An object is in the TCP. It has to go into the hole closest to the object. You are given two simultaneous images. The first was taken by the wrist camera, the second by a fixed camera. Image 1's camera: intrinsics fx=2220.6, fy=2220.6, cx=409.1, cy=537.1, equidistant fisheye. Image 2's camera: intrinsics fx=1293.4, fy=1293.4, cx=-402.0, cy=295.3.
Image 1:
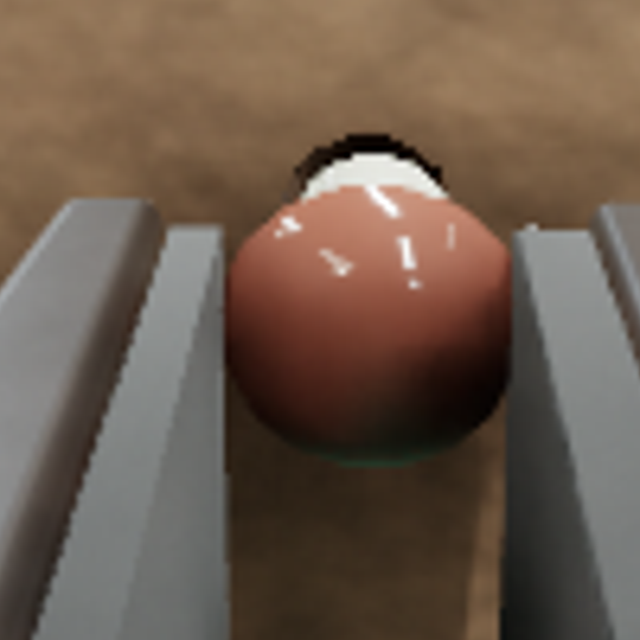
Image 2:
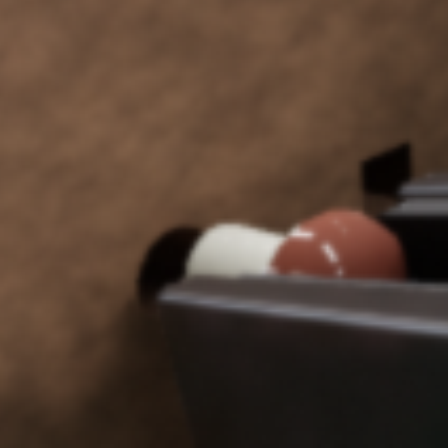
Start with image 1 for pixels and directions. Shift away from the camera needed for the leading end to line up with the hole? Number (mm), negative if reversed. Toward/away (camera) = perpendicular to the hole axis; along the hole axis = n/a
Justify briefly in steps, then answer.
Image 1: leading end at [373, 224], hole at [367, 213]
Image 2: leading end at [221, 268], hole at [176, 274]
Let g be the gap along the axis, d the offset away from image 1's camera, and s the offset to the right in image 1
s ≈ 0.3 mm
In image 1 it looks 0.5 mm out along the axis: 0.44 g + 0.9 d = 0.5
In image 2 it looks 2.7 mm out along the axis: 0.72 g + 0.38 d + 0.57 s = 2.7
Solving: g = 4.3 mm, d = -1.6 mm
=> 1.6
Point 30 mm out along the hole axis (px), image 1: [360, 600]
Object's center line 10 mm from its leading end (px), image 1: [373, 336]
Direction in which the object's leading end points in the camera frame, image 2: [-0.35, -0.25, 0.90]
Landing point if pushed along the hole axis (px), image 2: [178, 255]
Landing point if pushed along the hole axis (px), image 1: [374, 183]
